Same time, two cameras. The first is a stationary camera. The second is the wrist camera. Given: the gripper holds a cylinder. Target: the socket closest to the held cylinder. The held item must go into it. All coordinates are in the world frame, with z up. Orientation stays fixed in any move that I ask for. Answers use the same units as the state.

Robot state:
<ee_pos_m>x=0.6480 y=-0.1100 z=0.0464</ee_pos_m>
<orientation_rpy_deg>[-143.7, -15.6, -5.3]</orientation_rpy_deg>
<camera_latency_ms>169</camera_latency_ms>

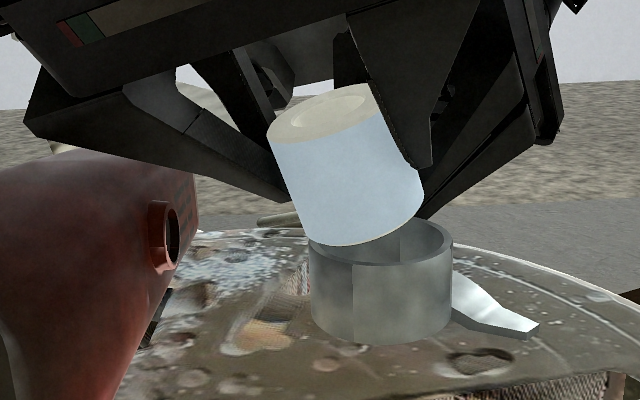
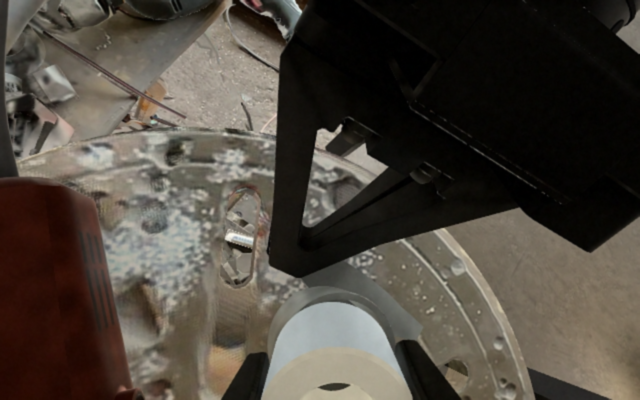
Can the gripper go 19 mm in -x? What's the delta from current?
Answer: x=-0.0190 y=0.0000 z=0.0000
